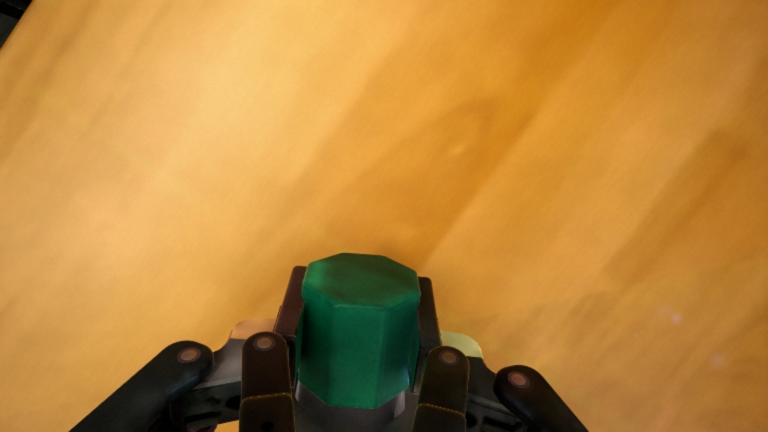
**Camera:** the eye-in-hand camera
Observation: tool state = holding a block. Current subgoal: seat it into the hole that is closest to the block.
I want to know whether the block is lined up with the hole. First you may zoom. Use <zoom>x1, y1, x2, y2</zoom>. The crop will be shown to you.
<zoom>240, 202, 470, 432</zoom>
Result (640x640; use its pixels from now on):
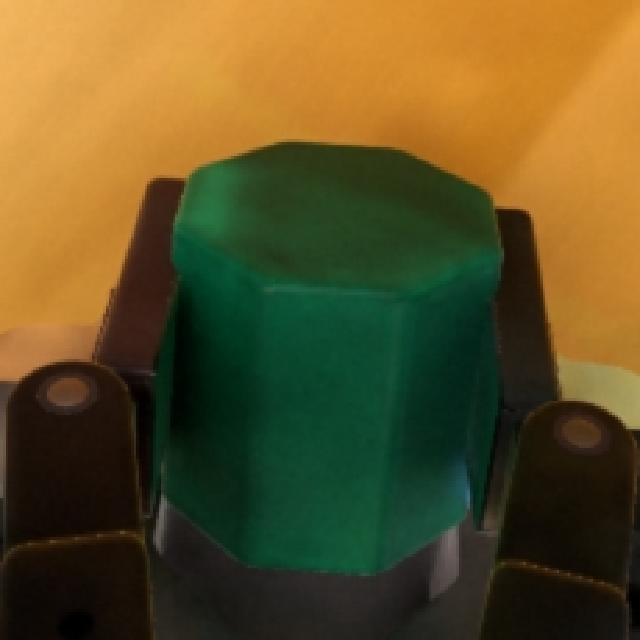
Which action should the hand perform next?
Swing the block's tail end 4 deg to the right and 12 deg toward the viewer, pivoting on its leading end. Then guide it straight in.
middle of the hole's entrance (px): (311, 509)
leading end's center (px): (317, 471)
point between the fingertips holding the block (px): (334, 249)
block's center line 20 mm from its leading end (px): (329, 335)
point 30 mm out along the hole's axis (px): (340, 343)
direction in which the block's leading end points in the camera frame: [-0.09, 0.94, 0.34]
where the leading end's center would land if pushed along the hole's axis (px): (310, 508)
